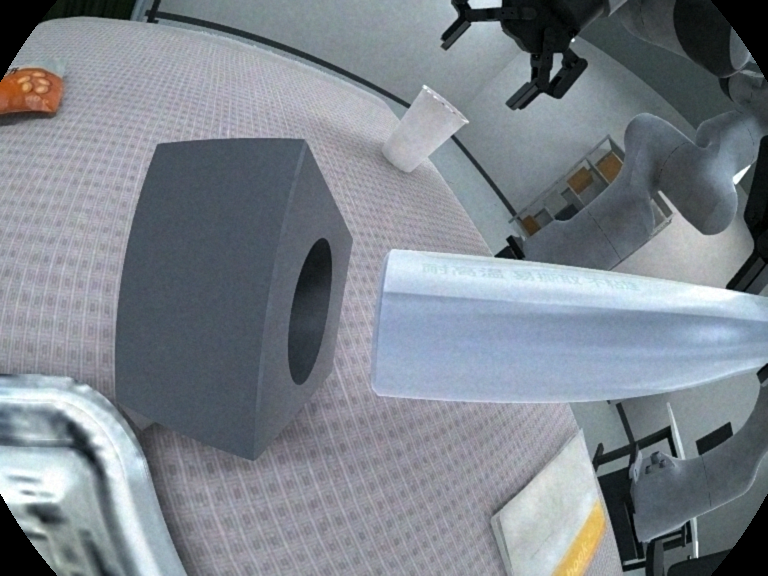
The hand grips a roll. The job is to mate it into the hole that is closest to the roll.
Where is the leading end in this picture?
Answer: (380, 321)
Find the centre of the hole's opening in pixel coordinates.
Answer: (313, 311)
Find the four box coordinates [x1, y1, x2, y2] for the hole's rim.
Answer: [287, 238, 332, 385]
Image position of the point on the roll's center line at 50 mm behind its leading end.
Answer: (556, 332)
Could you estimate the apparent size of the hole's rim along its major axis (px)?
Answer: 149 px
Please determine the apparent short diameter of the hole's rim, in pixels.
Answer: 36 px
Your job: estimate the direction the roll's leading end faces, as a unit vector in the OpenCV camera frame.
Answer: [-0.99, -0.07, 0.08]
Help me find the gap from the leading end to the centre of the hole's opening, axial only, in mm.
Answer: 17.9 mm
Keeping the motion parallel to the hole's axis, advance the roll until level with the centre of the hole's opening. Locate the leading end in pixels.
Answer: (314, 310)
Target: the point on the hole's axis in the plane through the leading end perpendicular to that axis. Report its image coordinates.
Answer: (379, 322)
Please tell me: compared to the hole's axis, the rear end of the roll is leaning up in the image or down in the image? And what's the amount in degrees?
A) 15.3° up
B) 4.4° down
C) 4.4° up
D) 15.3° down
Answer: C
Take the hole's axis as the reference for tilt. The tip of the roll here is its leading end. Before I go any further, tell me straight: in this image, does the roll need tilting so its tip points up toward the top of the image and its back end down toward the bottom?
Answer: Yes
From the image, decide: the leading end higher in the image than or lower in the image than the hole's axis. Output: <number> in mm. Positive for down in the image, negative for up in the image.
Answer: -0.2
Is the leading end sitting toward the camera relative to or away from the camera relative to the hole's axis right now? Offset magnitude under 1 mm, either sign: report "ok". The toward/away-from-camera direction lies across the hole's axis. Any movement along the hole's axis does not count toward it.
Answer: ok
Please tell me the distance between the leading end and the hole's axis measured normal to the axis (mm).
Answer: 0.2 mm
